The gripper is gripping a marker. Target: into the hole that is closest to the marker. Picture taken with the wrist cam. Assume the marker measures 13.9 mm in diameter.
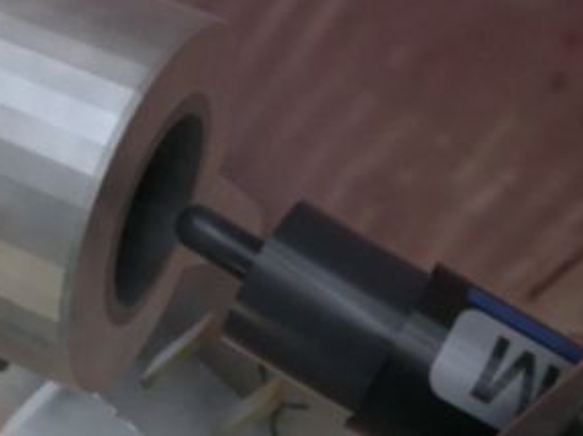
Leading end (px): (177, 215)
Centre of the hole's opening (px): (160, 210)
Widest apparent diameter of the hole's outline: 207 px
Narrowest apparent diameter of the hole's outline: 55 px
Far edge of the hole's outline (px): (183, 219)
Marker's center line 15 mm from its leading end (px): (352, 321)
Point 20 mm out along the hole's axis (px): (397, 301)
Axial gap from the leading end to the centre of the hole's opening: 2.6 mm
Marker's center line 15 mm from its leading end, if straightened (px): (368, 288)
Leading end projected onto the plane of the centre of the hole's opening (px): (146, 202)
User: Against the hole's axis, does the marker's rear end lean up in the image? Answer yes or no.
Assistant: No
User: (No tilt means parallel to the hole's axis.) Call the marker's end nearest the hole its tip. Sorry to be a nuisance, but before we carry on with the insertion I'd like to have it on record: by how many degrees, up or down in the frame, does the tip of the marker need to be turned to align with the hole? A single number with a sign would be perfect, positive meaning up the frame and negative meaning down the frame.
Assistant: -10°
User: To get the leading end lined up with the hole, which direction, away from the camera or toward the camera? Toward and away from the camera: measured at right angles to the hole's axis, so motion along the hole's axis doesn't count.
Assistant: Away
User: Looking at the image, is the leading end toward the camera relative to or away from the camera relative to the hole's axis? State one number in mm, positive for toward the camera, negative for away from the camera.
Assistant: 4.4
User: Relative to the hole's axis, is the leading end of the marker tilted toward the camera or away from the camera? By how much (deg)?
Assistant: 1° away
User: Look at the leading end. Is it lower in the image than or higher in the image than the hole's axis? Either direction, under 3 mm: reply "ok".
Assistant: ok
